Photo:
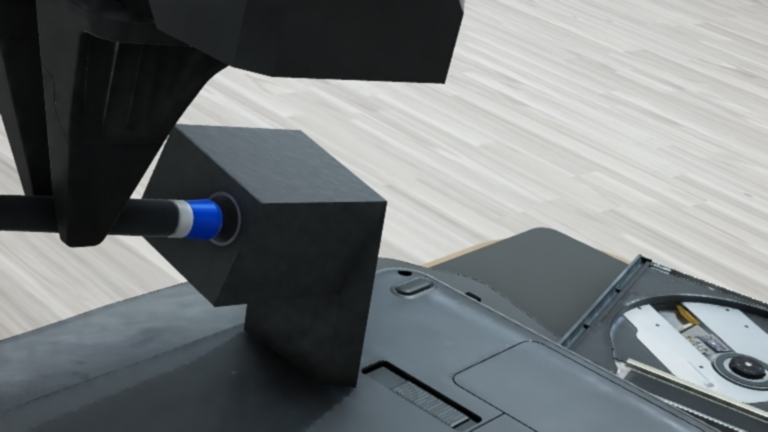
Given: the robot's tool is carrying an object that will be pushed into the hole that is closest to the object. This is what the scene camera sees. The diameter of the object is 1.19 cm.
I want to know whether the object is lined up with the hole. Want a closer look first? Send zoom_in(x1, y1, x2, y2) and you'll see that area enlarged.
zoom_in(110, 150, 280, 320)
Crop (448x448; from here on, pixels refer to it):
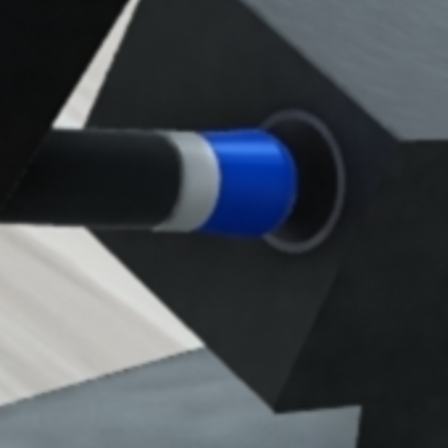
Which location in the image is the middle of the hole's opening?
[292, 181]
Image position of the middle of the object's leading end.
[269, 184]
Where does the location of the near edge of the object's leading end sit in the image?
[303, 183]
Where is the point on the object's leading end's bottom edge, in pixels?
[269, 235]
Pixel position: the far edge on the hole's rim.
[248, 182]
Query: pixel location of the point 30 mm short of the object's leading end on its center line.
[50, 176]
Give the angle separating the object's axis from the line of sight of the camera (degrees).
50 degrees
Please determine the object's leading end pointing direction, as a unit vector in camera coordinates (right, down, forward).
[0.67, 0.03, 0.74]
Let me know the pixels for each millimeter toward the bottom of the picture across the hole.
8.9
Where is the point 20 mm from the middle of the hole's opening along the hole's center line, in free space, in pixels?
[161, 184]
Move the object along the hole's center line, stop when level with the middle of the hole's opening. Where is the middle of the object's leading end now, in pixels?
[297, 183]
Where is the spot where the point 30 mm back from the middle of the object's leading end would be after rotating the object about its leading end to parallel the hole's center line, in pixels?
[64, 190]
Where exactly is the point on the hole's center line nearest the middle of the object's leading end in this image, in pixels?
[264, 181]
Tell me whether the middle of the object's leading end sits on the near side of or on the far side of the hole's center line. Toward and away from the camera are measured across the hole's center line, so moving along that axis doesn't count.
Near side
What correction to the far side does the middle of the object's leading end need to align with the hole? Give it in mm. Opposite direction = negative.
0.8
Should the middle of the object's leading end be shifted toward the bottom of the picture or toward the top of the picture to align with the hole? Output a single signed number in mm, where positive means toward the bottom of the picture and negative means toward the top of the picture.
-0.3
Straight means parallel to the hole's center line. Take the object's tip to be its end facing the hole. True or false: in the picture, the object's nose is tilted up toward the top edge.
False
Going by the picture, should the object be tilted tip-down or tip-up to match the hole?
tip-up
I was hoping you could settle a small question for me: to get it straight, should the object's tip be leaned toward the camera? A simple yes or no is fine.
No
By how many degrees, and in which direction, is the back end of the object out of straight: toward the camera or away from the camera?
5°, away from the camera
